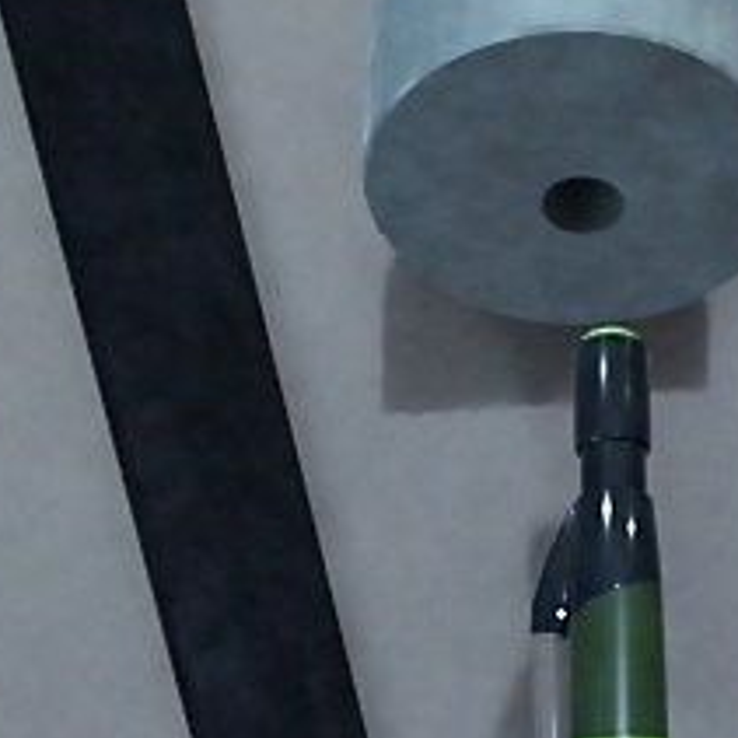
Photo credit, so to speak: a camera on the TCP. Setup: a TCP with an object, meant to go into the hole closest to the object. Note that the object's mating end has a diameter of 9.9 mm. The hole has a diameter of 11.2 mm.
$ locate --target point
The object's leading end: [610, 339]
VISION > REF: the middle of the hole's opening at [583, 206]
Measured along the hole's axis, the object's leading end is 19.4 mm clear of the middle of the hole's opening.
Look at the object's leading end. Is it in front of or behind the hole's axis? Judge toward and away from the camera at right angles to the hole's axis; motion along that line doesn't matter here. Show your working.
Leading end at [610, 339], hole at [583, 206]
Gap along the axis ≈ 19.4 mm
Pushed straight in, it lands at [603, 216]
Its miss has a component of 10.7 px away from the viewer
Scale that way ≈ 5.01 px/mm
Offset = 10.7 / 5.01 = 2.1 mm
=> behind
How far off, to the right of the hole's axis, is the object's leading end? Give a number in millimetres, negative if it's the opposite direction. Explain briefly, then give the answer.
Leading end at [610, 339], hole at [583, 206]
Gap along the axis ≈ 19.4 mm
Pushed straight in, it lands at [603, 216]
Its miss has a component of 20.0 px to the right
Scale that way ≈ 7.42 px/mm
Offset = 20.0 / 7.42 = 2.7 mm
=> 2.7
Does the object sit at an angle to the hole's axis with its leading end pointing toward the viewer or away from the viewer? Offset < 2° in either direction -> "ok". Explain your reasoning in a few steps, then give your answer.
If it were straight, the object would be seen about 57° from end-on
It's seen about 60° from end-on
Its back end leans 60 - 57 = 3° away from the viewer, so its leading end points toward the viewer
=> toward
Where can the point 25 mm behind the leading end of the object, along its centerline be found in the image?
[614, 521]
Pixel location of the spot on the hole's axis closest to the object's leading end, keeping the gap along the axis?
[589, 330]
